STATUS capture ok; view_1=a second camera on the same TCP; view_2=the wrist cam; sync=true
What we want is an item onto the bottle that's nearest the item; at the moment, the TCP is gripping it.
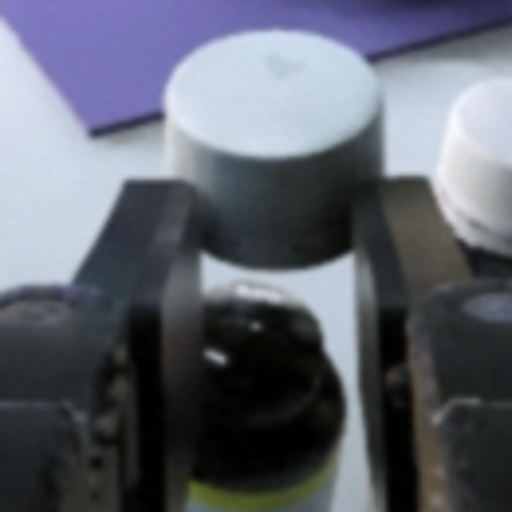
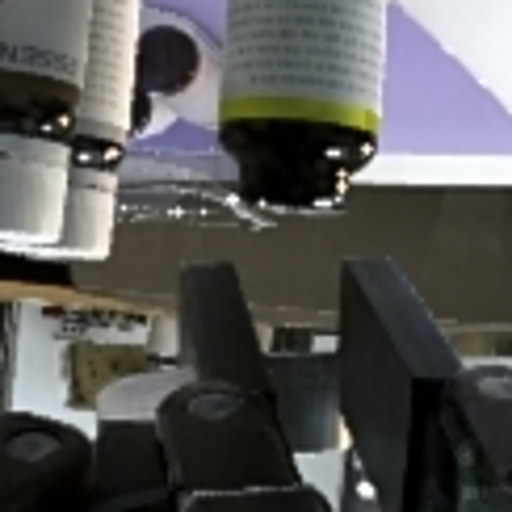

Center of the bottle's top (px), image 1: [251, 334]
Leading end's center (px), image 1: [276, 198]
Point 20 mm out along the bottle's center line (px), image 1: [268, 193]
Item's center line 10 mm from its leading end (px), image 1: [274, 119]
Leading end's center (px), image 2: [275, 353]
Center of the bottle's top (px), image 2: [291, 208]
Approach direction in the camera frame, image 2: [0.10, -0.99, 0.08]
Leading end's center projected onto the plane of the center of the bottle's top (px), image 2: [289, 206]
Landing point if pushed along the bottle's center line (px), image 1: [257, 347]

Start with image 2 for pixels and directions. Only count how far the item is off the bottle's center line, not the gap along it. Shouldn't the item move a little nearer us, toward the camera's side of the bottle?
No

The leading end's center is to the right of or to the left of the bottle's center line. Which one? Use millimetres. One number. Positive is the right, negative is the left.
0

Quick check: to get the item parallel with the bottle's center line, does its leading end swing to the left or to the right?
Right

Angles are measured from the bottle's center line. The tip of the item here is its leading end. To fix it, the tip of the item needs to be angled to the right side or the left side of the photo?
It needs to be angled to the right side.
